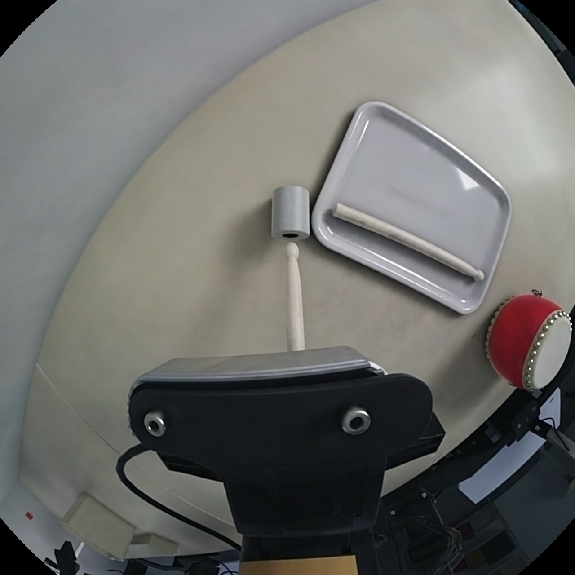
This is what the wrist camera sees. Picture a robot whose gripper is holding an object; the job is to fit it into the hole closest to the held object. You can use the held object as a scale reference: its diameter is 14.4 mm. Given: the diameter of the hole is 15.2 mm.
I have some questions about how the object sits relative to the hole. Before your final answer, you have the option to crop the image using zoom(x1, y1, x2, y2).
zoom(240, 210, 340, 310)
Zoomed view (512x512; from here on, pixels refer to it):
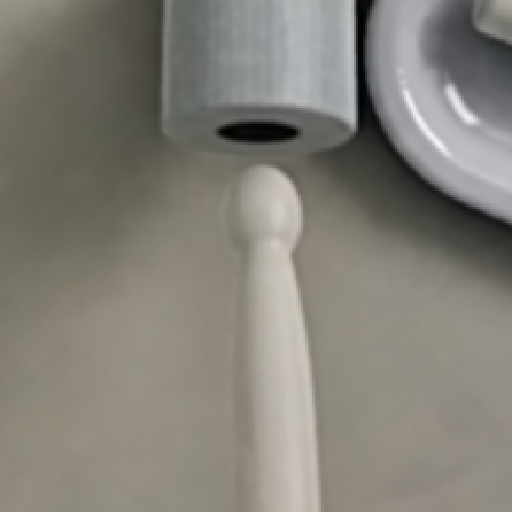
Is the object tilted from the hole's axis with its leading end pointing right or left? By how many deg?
Left, 3°
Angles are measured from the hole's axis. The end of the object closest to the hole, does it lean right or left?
It leans left.
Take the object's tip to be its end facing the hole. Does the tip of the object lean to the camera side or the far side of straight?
It leans to the far side, by 16°.
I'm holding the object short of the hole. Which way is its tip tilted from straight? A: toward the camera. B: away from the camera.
B
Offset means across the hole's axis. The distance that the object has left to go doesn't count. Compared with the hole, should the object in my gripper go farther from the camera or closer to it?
It should go farther from the camera.
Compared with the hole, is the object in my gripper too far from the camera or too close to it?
It's too close to the camera.
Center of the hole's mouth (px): (258, 132)
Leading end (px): (258, 169)
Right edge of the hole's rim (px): (299, 132)
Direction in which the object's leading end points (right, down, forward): [-0.04, -0.94, 0.34]
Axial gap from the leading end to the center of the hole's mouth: 7.8 mm
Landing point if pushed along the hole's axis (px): (258, 128)
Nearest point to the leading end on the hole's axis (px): (258, 172)
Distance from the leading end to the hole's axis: 2.8 mm
